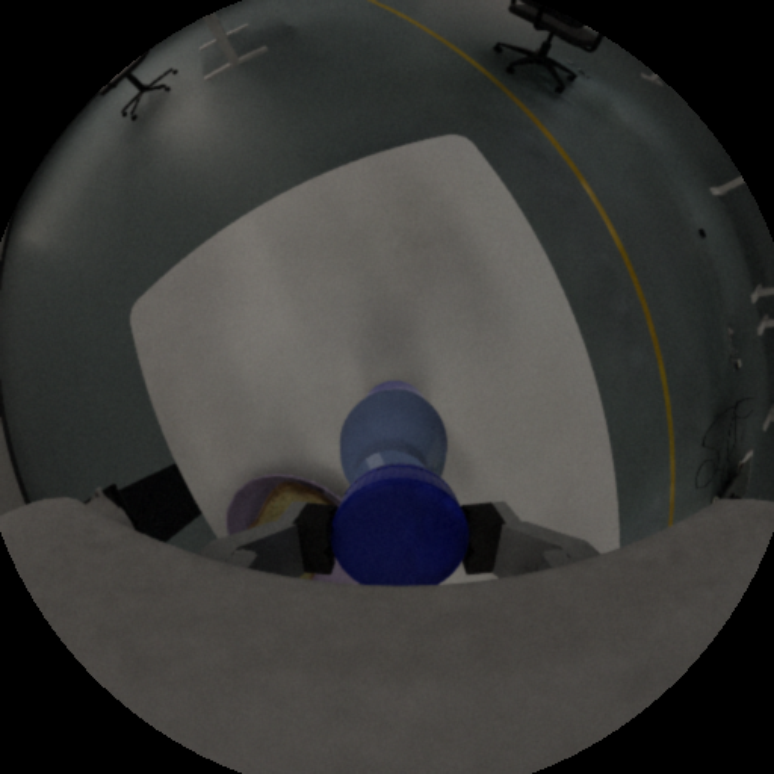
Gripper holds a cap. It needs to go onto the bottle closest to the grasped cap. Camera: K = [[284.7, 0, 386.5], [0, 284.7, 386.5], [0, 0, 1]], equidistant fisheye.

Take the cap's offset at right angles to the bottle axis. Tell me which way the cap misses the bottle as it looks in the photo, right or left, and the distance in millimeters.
Right, 2.3 millimeters

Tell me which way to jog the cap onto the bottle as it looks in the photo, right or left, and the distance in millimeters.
Left, 2.3 millimeters

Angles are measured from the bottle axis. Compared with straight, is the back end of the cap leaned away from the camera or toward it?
Toward the camera

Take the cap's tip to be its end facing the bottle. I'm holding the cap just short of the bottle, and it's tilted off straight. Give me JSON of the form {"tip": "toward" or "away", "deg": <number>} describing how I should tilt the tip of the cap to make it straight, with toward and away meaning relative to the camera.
{"tip": "toward", "deg": 8}

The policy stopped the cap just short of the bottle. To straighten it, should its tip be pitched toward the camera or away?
Its tip should be pitched toward the camera.

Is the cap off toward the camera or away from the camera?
toward the camera
